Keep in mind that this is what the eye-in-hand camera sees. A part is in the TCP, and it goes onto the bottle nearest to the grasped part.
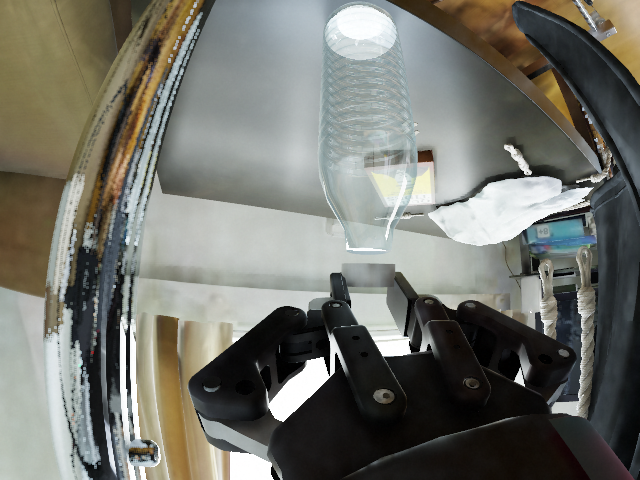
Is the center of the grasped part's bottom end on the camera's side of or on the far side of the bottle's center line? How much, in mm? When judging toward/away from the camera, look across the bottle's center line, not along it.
Unclear from this view: somewhere between 8 mm to the camera's side and 5 mm to the far side. A closer look or another angle would help.
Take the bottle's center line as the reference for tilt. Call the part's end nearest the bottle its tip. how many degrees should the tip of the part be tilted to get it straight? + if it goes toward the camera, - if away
-7°
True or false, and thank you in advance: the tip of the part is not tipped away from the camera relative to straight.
True
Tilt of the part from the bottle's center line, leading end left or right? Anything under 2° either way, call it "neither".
neither
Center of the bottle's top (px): (369, 250)
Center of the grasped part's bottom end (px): (368, 263)
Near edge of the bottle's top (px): (369, 246)
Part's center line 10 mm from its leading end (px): (368, 282)
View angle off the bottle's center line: 79°
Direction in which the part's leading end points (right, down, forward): [0.02, -1.00, 0.10]
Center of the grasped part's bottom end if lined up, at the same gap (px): (369, 263)
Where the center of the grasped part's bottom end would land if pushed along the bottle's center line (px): (368, 251)
